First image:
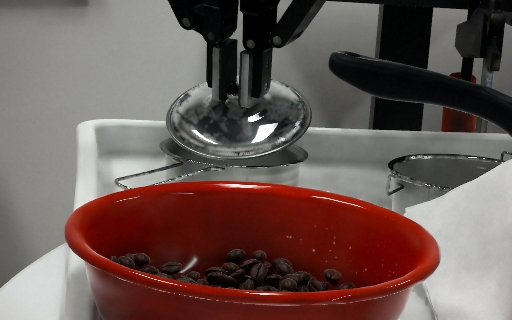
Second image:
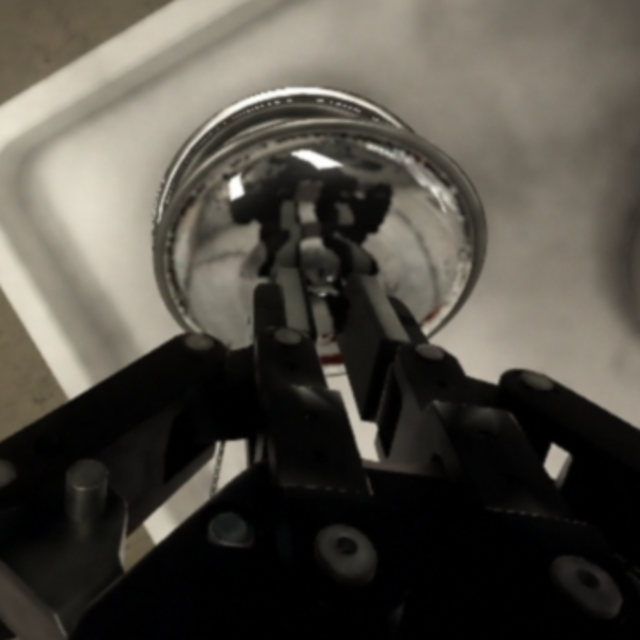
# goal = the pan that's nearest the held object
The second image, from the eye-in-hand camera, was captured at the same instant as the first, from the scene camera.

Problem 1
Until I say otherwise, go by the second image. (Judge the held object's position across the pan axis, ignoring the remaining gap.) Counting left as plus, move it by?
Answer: 3 mm

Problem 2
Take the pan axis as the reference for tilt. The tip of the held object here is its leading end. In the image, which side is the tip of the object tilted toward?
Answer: Left

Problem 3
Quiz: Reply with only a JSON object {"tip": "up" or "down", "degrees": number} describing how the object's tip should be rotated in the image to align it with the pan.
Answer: {"tip": "down", "degrees": 24}

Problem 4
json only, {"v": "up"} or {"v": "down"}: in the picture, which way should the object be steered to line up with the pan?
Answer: {"v": "up"}

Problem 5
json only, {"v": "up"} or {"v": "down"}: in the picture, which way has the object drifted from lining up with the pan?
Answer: {"v": "down"}

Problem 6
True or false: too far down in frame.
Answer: True
